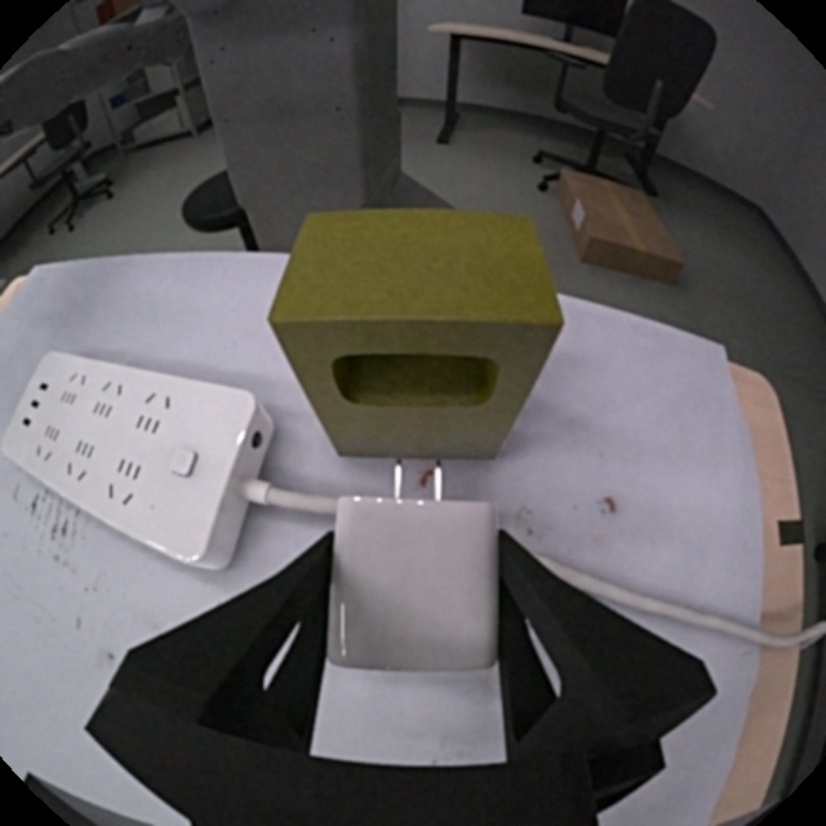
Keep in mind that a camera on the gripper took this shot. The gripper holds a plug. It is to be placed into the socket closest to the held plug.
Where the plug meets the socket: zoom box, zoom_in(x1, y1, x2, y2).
zoom_in(230, 320, 690, 780)
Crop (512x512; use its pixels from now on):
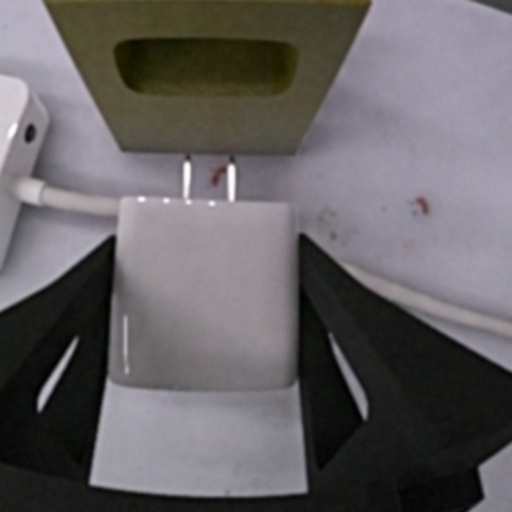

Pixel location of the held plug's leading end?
[209, 156]

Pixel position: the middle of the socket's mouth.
[206, 70]

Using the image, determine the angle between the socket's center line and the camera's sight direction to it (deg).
58

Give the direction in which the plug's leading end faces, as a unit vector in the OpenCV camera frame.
[0.03, -0.90, 0.44]

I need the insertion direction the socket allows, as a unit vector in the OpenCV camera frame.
[0.03, -0.89, 0.46]

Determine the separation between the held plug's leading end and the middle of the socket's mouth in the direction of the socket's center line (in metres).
0.0208

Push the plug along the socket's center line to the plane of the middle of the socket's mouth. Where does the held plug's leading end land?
[211, 94]

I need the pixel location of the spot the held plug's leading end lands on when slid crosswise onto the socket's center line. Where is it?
[204, 138]

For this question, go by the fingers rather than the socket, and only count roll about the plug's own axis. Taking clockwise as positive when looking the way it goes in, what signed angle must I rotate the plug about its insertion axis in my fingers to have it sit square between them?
-4°

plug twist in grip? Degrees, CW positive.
+4°

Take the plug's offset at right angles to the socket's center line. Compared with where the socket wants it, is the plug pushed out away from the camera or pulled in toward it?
Pushed out

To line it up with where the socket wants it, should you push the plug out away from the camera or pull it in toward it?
Pull in

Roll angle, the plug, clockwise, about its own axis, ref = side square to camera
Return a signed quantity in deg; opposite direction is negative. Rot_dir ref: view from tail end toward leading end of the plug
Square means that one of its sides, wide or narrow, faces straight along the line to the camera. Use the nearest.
4

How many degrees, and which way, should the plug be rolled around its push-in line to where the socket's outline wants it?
4° counterclockwise.

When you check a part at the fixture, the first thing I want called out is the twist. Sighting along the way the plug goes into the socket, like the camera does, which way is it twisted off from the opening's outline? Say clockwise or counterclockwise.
clockwise

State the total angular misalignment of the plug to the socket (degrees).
1
